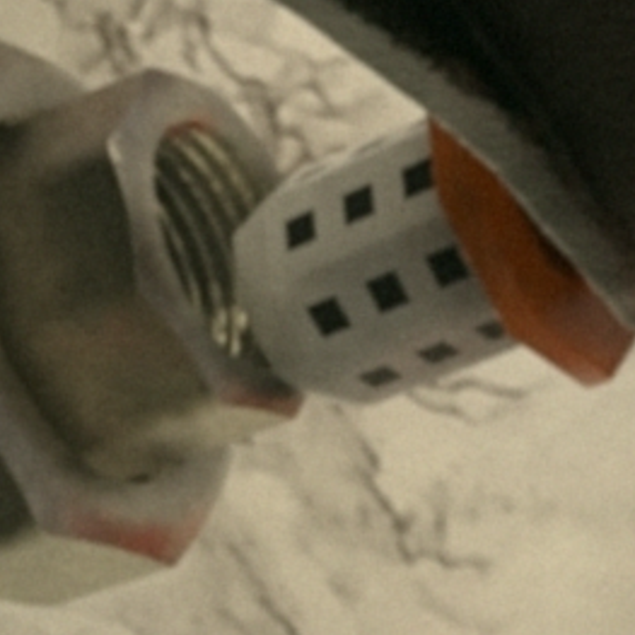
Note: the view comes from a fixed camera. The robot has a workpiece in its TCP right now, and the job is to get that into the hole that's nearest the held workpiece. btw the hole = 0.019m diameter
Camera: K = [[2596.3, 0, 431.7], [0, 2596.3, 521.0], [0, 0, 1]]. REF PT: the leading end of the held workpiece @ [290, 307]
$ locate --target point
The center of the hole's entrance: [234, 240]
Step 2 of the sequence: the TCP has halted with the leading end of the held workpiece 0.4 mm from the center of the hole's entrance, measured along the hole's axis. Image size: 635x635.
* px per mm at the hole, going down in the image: 13.8
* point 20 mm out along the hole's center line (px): [472, 148]
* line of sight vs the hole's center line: 63°
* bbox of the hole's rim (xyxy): [158, 116, 303, 365]
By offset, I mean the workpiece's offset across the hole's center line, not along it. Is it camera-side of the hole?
No.
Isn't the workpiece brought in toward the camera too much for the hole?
No
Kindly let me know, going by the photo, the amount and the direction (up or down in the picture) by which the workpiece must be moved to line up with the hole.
Up, 6.0 mm
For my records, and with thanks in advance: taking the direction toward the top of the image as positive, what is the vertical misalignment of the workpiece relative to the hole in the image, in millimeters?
-6.0 mm
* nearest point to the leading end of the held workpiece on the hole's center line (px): [239, 239]
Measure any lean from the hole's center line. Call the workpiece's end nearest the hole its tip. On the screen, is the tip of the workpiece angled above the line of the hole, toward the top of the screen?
No
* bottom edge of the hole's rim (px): [281, 363]
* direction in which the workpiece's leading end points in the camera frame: [-0.83, 0.31, 0.46]
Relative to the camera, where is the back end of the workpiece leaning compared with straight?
Toward the camera
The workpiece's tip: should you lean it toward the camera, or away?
toward
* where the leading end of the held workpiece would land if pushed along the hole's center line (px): [285, 309]
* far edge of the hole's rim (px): [287, 222]
